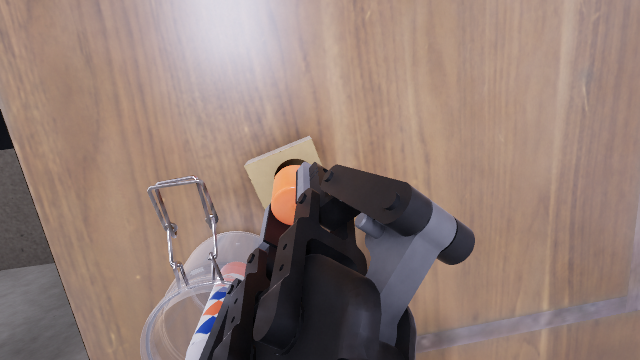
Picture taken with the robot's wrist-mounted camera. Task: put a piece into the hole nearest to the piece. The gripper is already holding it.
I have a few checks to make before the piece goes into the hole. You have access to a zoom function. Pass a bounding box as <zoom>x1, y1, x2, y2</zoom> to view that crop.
<zoom>240, 120, 340, 220</zoom>
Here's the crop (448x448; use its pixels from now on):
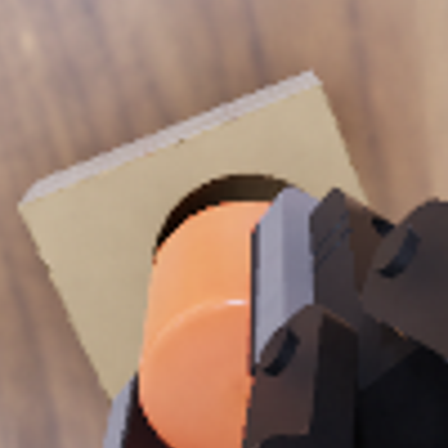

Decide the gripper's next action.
Swing the piece's rear end 2 deg to the right and 17 deg toward the top of the picture, pivoting on its leading end. Then guide it straight in.
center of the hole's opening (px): (247, 266)
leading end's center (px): (249, 288)
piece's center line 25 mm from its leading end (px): (247, 392)
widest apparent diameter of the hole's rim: 189 px
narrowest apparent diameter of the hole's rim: 182 px
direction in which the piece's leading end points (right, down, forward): [-0.06, -0.50, 0.87]
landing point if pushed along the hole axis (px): (246, 264)
